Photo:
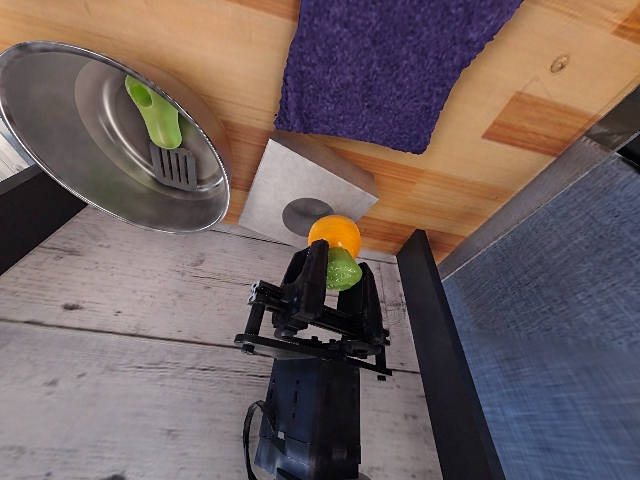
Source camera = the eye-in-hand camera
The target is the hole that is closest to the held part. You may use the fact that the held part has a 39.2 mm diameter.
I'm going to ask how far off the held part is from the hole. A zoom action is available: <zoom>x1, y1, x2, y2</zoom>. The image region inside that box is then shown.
<zoom>270, 160, 440, 330</zoom>
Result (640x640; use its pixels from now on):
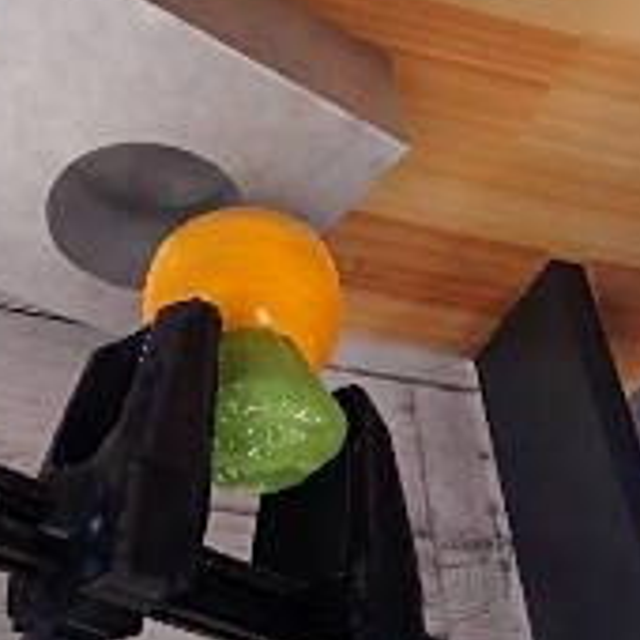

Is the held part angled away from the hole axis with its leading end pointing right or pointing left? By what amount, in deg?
4 deg left

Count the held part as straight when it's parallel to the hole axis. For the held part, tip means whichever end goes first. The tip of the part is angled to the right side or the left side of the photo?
It is angled to the left side.

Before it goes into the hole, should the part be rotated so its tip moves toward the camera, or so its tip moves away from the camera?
It should be rotated so its tip moves toward the camera.

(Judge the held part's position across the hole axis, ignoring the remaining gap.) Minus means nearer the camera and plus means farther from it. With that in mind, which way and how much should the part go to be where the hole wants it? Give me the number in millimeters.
-3.0 mm

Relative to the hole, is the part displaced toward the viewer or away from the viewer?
Away from the viewer

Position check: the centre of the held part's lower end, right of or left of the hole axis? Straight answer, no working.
Right

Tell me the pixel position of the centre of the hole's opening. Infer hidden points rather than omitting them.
(146, 223)

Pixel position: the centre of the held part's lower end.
(237, 271)

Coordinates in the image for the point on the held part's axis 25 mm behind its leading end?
(247, 357)

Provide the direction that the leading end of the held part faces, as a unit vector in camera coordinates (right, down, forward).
[-0.03, -0.68, 0.73]

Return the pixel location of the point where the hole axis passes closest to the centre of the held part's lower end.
(142, 254)

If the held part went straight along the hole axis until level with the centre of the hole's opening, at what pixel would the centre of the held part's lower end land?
(238, 240)
